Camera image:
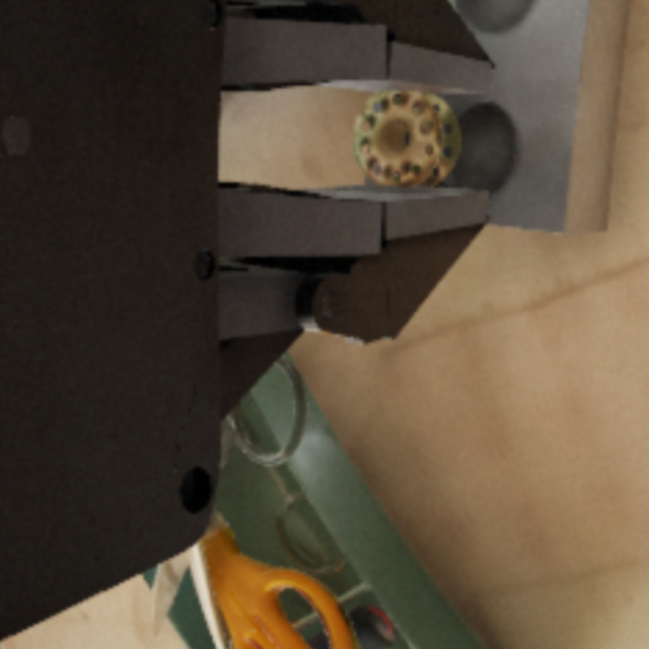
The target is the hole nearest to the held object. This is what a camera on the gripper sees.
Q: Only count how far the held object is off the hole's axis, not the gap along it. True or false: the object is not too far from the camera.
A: False

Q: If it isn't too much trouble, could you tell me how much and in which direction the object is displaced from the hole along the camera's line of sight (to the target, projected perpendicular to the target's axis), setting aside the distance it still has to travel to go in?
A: 5.3 mm away from the camera
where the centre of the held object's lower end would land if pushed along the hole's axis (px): (454, 146)
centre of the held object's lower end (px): (417, 140)
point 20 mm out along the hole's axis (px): (432, 141)
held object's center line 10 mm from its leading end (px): (399, 140)
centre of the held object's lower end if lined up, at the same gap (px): (438, 142)
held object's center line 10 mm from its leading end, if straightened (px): (393, 136)
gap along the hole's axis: 17.2 mm
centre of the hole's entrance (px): (474, 148)

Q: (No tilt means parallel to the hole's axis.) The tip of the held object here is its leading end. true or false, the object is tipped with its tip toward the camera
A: false
